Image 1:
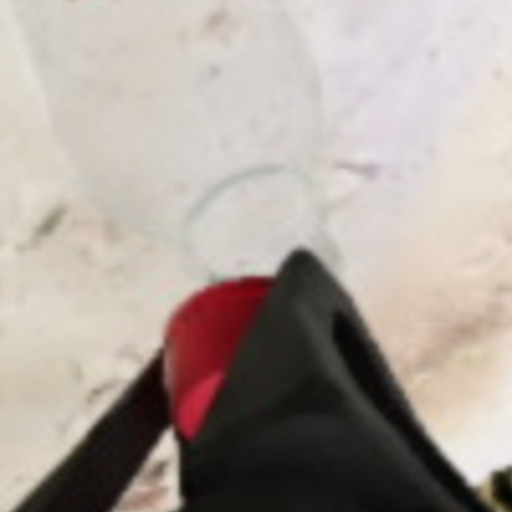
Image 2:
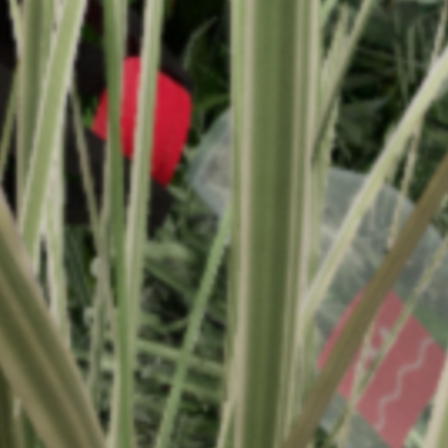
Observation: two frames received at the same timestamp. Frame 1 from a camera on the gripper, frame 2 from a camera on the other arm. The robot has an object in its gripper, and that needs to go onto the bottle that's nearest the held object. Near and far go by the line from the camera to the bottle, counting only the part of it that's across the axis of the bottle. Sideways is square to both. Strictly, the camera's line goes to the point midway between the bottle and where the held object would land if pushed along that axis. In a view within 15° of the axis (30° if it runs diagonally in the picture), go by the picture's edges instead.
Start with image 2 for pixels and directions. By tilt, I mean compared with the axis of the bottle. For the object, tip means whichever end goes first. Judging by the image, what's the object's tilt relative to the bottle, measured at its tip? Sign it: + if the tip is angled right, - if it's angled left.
13°
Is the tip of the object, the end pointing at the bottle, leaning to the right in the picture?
Yes
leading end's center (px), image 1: [246, 332]
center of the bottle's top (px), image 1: [284, 284]
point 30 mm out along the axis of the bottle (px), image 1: [346, 402]
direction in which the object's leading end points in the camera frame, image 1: [-0.11, -0.80, 0.60]
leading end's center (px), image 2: [163, 152]
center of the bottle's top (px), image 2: [215, 145]
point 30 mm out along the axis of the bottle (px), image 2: [138, 57]
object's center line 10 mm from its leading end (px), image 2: [134, 131]
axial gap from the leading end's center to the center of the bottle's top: 10.0 mm
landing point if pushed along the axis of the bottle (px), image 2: [188, 180]
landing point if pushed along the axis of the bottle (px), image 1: [227, 294]
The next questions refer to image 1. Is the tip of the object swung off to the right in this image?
Yes.
